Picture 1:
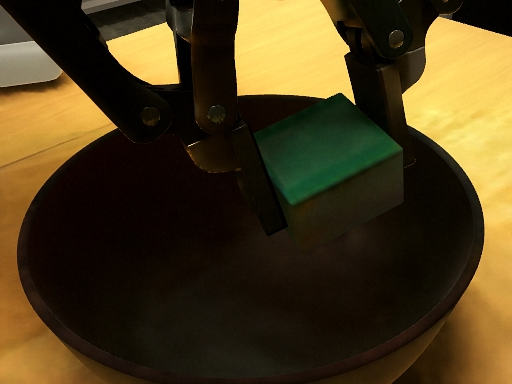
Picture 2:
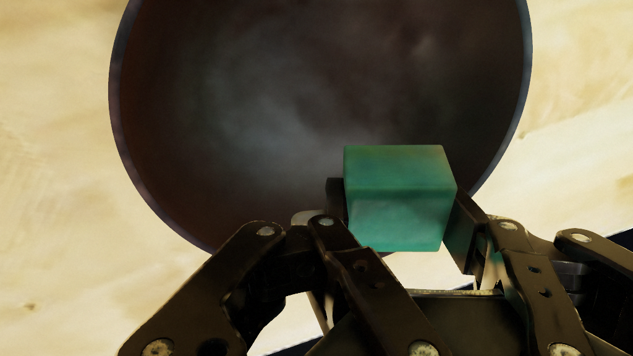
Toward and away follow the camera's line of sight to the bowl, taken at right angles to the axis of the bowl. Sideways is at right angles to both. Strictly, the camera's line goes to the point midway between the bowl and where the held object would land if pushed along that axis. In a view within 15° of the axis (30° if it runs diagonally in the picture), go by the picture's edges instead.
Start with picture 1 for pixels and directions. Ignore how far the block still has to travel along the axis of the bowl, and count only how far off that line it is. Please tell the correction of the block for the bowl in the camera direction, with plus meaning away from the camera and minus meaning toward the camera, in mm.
+11.1 mm

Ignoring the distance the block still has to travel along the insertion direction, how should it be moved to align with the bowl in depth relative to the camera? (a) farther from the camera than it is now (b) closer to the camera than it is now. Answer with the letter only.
a

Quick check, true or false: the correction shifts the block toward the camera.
False

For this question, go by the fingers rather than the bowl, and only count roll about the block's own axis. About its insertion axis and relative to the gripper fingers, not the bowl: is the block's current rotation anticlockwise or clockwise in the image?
anticlockwise

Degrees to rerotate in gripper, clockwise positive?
+2°

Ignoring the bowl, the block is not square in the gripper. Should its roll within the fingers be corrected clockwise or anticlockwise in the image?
Clockwise

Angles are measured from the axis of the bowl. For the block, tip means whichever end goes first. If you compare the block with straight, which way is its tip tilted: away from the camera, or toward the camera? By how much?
Away from the camera, 11 degrees

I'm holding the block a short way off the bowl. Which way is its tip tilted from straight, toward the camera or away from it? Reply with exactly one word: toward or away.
away

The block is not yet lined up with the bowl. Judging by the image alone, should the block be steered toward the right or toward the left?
Toward the left

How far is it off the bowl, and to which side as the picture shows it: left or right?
28.5 mm to the right

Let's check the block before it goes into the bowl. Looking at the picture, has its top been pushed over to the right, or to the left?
Left
